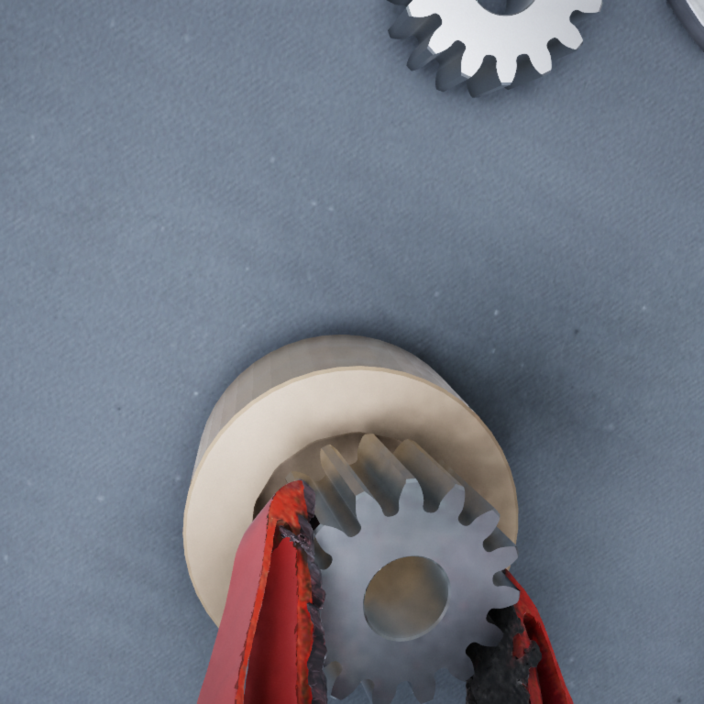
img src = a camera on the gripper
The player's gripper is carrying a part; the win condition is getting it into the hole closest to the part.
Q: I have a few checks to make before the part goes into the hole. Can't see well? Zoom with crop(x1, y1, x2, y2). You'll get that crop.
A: crop(100, 274, 530, 704)
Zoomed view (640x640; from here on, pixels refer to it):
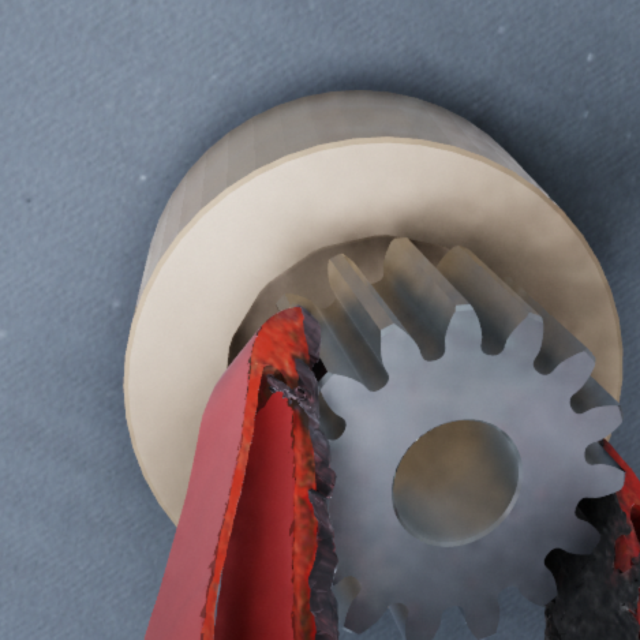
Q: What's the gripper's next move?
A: Swing the part's tail end 8° to the left and 3° nearer to the camera, pivoting on its leading end. Move the part 0.002 m to the left and 0.003 m further from the camera. Then guide it straight in.
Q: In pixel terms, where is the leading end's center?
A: x=395, y=389
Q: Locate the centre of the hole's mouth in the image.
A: x=379, y=383
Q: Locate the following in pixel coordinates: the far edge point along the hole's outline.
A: x=417, y=518
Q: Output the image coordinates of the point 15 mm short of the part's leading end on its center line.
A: x=430, y=441
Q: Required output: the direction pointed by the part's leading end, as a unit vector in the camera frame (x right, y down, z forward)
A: [-0.26, -0.21, 0.94]
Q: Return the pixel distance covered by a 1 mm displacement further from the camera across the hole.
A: 6.6
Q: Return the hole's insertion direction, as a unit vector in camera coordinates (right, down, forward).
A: [-0.11, -0.19, 0.97]
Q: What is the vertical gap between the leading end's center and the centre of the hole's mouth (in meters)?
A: 0.010
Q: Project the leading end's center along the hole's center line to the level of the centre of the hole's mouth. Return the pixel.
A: x=387, y=360
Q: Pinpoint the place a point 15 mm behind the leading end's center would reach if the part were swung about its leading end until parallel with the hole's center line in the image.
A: x=411, y=441
